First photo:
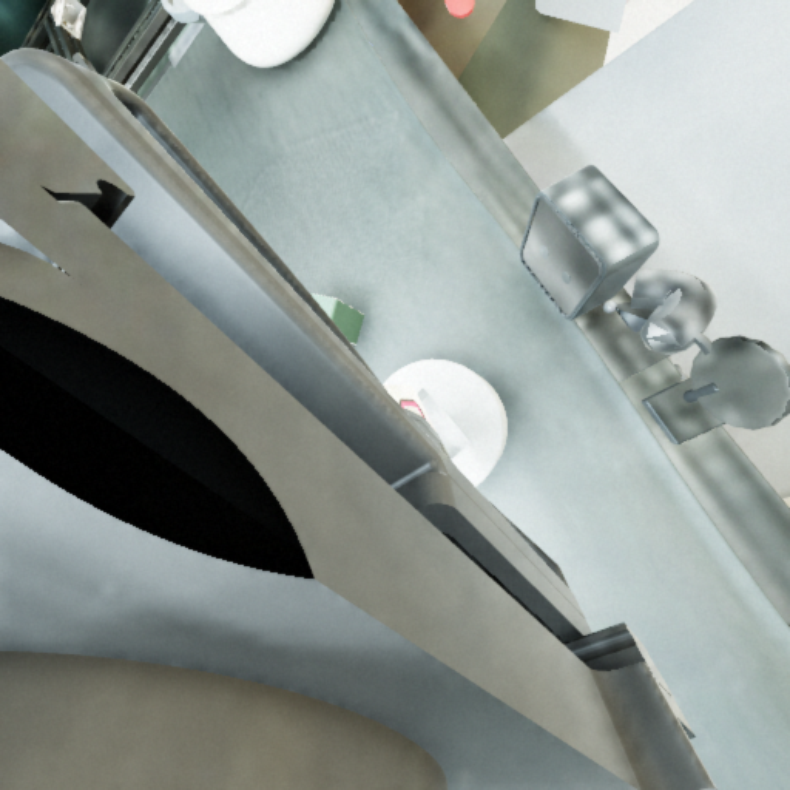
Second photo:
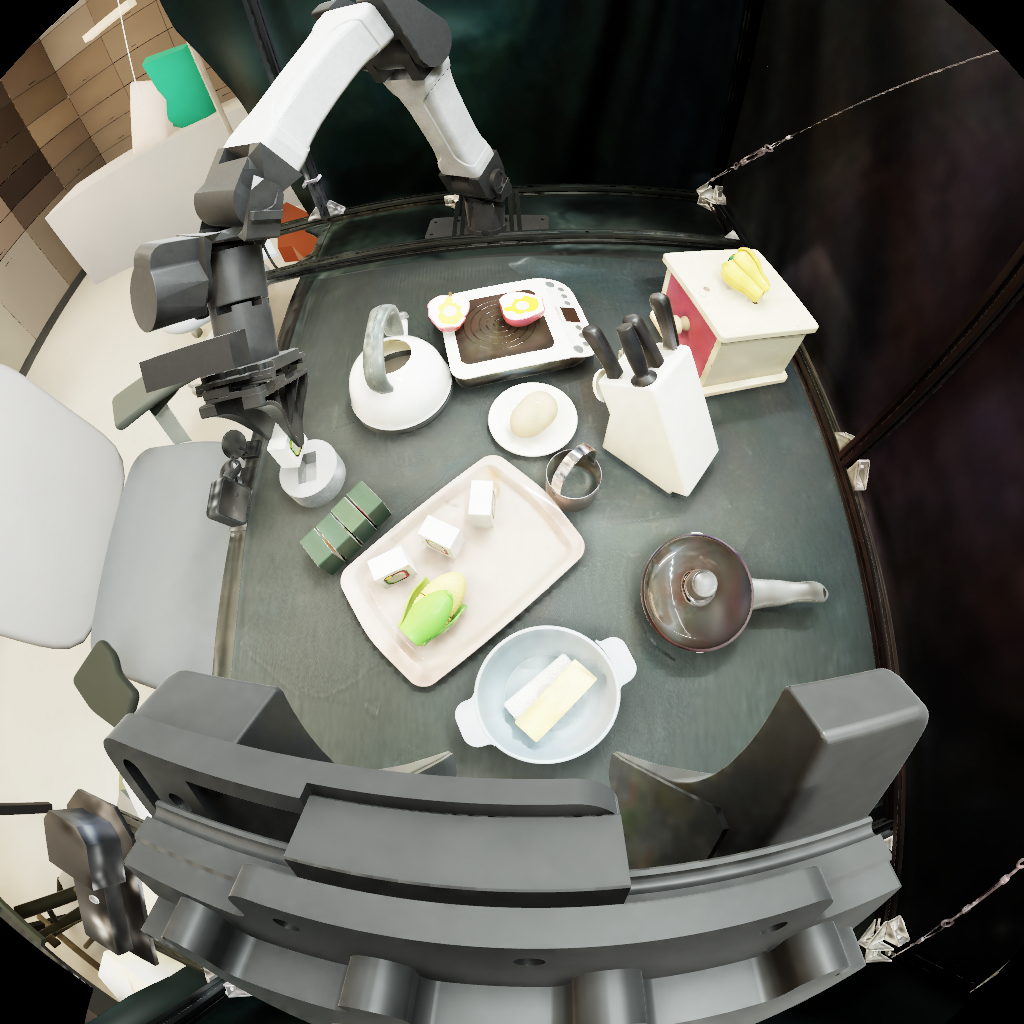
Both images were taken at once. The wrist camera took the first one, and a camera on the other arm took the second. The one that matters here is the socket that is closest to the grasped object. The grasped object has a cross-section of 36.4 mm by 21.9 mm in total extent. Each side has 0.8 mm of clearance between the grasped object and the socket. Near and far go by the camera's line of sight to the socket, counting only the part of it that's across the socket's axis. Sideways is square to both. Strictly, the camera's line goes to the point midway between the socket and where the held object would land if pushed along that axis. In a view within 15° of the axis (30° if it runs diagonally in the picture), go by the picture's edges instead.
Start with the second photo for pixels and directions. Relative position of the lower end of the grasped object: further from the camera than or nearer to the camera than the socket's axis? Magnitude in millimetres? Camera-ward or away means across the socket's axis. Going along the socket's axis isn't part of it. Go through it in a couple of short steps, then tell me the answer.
The second photo: leading end at (295, 453), socket at (307, 467)
The first photo: leading end at (411, 433), socket at (430, 428)
Let g be the gap along the axis, d the offset away from the second photo's camera, and s the offset downward in the second photo
s ≈ -0.4 mm
In the second photo it looks 20.1 mm out along the axis: 0.63 g + 0.77 d = 20.1
In the first photo it looks 8.6 mm out along the axis: 0.28 g - 0.87 d - 0.41 s = 8.6
Solving: g = 31.4 mm, d = 0.4 mm
Answer: Further, 0.4 mm

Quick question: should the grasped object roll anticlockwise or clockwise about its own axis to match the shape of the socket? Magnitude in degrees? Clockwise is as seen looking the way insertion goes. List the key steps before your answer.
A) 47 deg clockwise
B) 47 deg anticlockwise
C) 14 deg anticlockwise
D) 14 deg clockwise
Across its leading end, its midline runs from (291, 468) to (299, 439)
Matched to the socket, that would run from (294, 467) to (295, 439)
So it's rolled about 14° clockwise
Answer: C

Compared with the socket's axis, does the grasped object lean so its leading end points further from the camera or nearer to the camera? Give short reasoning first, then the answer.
If it were straight, the grasped object would be seen about 42° from end-on
It's seen about 44° from end-on
Its tail end leans 44 - 42 = 2° further from the camera, so its leading end points nearer to the camera
Answer: Nearer

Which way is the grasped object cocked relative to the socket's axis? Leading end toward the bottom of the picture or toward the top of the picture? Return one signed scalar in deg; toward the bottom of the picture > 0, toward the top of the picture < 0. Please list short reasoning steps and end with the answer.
Leading end at (295, 453)
30 mm back along its center line: (283, 437)
If it were straight, that would be at (282, 439)
The difference has a component of 1.5 px toward the top of the picture
At about 0.98 px/mm, that's 1.5 / 0.98 = 1.5 mm
Its tail end leans asin(1.5 / 30) = 3° that way, so its leading end points toward the bottom of the picture
Answer: 3
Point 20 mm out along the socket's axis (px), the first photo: (418, 430)
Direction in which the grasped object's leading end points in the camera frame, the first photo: [0.35, -0.01, 0.94]
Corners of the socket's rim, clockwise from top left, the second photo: (298, 455), (316, 450), (316, 479), (298, 484)
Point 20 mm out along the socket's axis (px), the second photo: (299, 458)
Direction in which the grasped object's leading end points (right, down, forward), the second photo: [0.05, 0.44, 0.90]
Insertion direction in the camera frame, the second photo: [0.05, 0.38, 0.92]
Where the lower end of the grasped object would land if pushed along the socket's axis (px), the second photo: (307, 466)
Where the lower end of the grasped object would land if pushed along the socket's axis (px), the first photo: (430, 429)

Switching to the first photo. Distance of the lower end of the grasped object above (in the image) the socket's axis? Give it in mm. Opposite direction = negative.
-0.6
